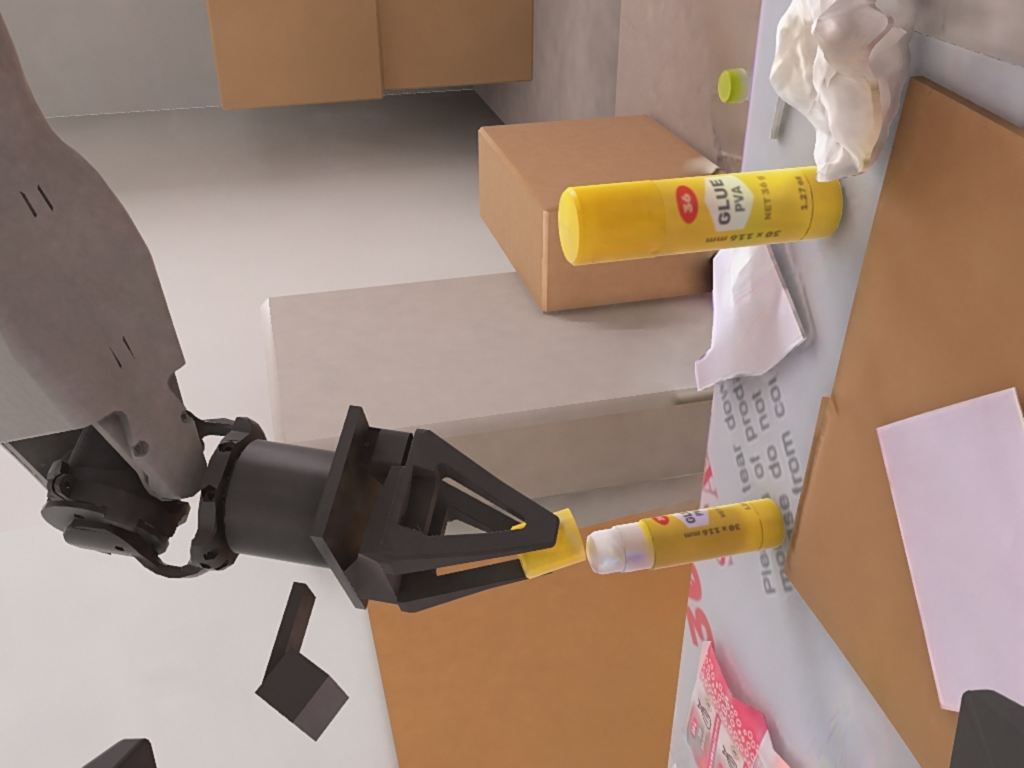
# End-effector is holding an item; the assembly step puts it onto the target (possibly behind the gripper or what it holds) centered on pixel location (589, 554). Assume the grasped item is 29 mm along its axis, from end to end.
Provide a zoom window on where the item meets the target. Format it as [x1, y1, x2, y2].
[500, 470, 630, 600]
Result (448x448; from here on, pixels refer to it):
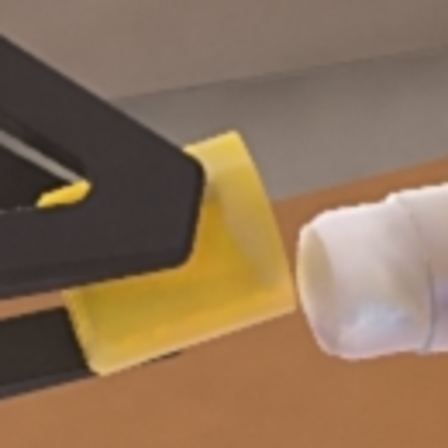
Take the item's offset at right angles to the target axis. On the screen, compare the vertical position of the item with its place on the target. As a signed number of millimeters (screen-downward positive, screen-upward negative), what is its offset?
-11 mm
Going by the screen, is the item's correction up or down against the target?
The correction is down on the screen.
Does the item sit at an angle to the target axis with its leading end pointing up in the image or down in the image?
up
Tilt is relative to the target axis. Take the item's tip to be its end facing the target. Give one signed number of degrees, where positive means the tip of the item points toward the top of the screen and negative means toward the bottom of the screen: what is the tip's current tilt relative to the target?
8.7
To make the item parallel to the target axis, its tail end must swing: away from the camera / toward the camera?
toward
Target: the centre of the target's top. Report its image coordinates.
(308, 291)
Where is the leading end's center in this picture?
(263, 220)
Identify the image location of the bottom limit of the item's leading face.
(293, 310)
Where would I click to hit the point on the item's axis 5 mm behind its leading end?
(229, 231)
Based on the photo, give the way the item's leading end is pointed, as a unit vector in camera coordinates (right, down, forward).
[0.95, -0.30, 0.10]
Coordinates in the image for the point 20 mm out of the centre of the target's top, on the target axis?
(170, 315)
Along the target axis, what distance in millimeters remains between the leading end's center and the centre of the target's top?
5 mm
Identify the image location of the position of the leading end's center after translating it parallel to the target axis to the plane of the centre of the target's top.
(298, 214)
